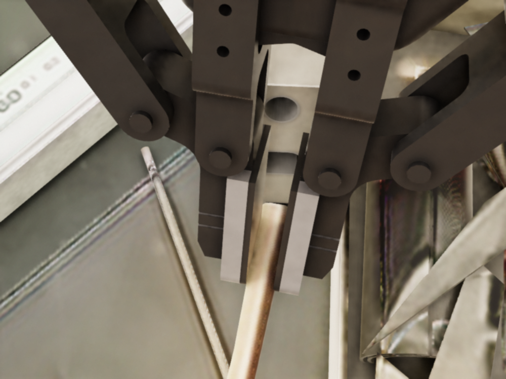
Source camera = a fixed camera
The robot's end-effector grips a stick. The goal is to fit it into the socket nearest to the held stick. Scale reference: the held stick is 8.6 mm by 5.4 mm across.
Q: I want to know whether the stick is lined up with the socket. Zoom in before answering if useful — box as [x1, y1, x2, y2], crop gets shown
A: [140, 110, 370, 340]
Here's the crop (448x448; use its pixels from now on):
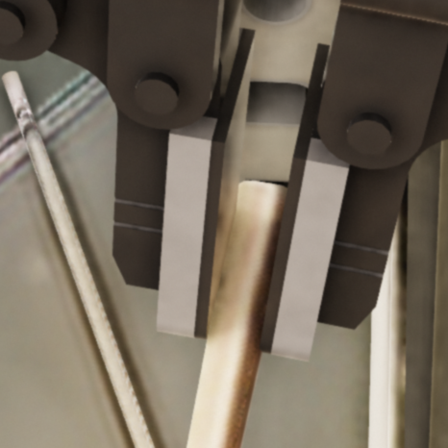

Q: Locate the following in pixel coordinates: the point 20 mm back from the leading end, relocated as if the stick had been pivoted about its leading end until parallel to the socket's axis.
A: (260, 306)

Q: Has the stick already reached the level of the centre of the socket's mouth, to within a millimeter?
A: no

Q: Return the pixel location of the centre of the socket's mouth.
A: (271, 102)

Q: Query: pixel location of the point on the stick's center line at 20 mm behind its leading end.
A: (241, 303)

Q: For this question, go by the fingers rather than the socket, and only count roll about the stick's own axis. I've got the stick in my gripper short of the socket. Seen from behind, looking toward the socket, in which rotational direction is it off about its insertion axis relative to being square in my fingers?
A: Counter-clockwise

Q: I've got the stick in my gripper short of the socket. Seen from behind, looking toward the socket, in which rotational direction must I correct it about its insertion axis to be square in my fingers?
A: Clockwise

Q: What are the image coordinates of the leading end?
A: (266, 192)

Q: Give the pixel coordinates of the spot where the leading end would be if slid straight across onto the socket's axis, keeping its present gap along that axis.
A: (266, 184)

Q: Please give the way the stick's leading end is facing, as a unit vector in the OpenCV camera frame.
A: [0.18, -0.73, 0.66]

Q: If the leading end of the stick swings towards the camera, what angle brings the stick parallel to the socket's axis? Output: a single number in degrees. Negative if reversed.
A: +1

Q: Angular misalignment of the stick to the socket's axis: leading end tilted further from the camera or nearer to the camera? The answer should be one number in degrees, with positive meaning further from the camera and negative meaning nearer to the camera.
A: +1

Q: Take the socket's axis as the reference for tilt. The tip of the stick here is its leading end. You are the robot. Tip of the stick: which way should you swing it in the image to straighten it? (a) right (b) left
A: b

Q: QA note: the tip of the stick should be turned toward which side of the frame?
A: Left

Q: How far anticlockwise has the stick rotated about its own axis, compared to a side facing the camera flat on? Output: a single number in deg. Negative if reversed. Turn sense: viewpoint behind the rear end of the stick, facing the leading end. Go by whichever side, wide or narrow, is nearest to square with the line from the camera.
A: +5

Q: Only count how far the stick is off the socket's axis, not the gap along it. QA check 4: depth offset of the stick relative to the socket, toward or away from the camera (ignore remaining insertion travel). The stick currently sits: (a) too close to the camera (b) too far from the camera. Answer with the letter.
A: b

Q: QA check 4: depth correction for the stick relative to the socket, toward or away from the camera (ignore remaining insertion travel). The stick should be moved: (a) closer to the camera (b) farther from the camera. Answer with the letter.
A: a

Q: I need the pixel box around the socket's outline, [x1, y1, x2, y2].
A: [230, 81, 312, 124]

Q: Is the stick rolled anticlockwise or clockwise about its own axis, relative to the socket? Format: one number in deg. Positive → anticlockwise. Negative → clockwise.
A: -1

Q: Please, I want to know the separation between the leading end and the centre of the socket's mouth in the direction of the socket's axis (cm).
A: 1.57

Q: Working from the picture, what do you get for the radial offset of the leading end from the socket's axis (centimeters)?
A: 0.18
